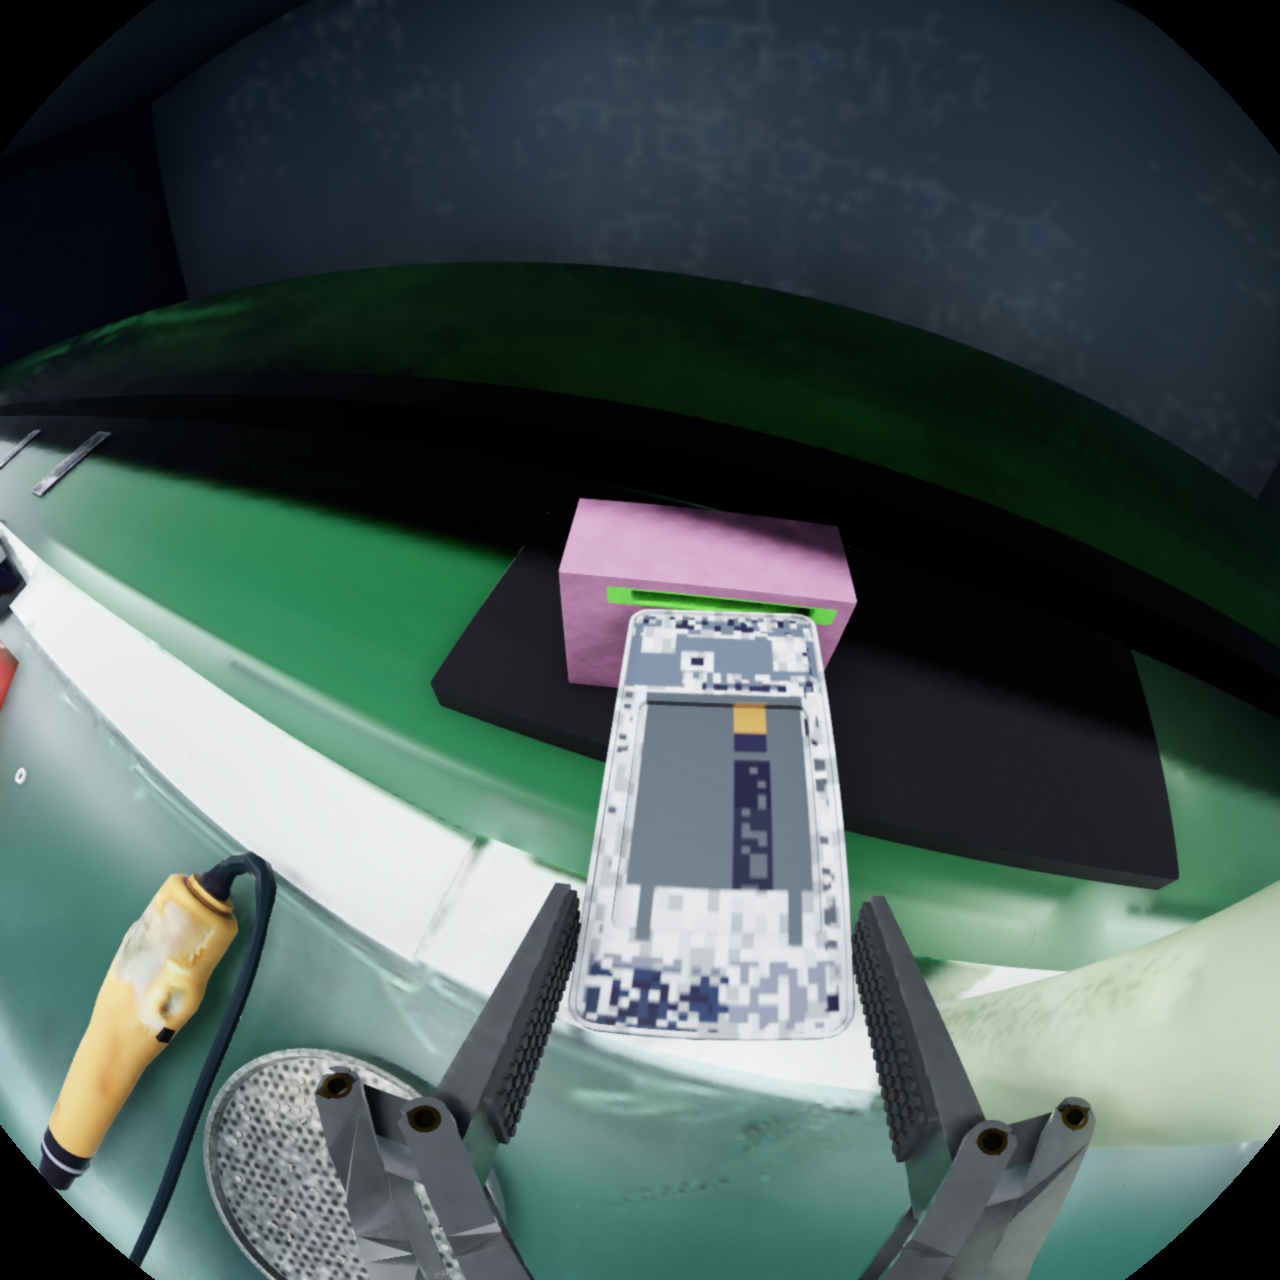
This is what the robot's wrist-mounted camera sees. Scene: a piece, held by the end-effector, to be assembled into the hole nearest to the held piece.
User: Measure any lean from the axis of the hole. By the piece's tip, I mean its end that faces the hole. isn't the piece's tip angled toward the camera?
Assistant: no
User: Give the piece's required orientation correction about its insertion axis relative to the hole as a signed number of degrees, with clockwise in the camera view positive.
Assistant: 6°
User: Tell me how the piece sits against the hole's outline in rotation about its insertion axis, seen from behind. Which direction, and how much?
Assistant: Counterclockwise, 6 degrees
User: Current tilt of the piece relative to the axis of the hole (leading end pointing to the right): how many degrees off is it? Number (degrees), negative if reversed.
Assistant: 0
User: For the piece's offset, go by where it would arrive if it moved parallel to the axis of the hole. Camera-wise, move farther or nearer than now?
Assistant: Nearer
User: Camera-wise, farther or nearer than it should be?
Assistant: Farther
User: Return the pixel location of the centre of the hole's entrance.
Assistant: [723, 605]
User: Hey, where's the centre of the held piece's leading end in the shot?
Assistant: [723, 616]
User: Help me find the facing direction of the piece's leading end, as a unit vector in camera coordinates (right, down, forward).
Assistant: [0.10, -0.71, 0.69]
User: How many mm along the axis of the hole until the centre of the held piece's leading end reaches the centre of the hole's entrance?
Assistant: 2 mm
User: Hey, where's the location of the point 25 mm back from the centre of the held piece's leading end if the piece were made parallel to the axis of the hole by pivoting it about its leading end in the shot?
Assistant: [723, 661]
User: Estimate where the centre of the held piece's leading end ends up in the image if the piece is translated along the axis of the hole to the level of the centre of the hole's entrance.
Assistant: [723, 612]
